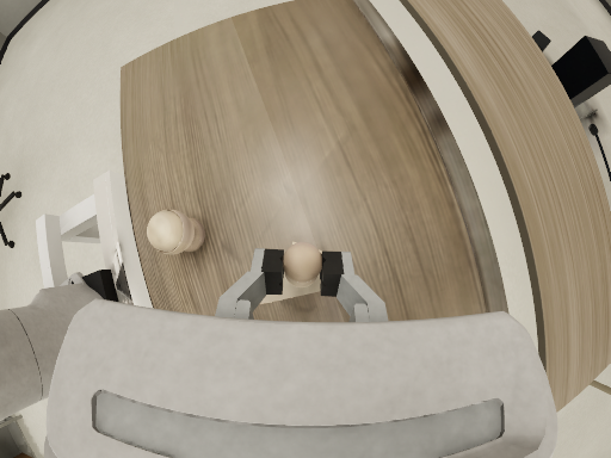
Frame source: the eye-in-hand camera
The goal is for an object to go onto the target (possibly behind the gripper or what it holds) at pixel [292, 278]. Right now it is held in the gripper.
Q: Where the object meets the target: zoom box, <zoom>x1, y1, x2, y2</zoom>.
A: <zoom>210, 170, 390, 350</zoom>
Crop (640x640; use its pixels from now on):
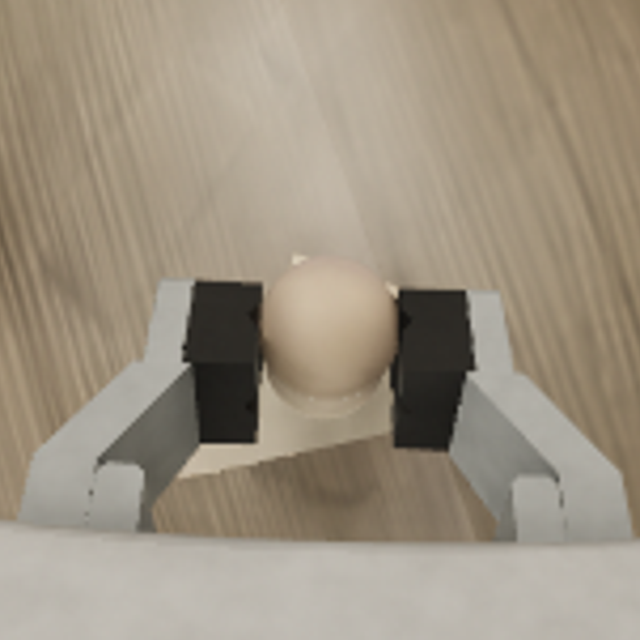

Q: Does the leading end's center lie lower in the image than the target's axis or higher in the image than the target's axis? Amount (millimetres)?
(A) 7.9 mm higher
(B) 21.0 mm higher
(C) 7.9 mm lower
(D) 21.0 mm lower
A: A

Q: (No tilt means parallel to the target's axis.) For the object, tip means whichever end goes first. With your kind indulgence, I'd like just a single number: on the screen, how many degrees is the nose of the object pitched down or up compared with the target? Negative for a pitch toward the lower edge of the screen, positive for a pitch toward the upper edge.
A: -7.8°

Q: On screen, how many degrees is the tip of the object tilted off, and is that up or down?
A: 7.8°, down

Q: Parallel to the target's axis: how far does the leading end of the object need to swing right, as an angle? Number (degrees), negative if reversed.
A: 8.8

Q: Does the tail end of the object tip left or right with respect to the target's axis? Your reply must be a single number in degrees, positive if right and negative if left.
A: 8.8

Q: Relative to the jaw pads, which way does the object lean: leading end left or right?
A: Left
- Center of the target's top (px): [294, 387]
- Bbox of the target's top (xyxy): [148, 291, 444, 478]
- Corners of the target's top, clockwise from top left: [148, 352], [414, 291], [444, 420], [177, 478]
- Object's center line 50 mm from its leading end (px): [349, 336]
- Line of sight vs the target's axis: 8.6°

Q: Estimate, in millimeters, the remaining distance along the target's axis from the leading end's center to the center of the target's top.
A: Unclear when looking along the axis: about 12 to 35 mm. A side view would settle it.
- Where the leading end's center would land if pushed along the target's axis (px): [331, 351]
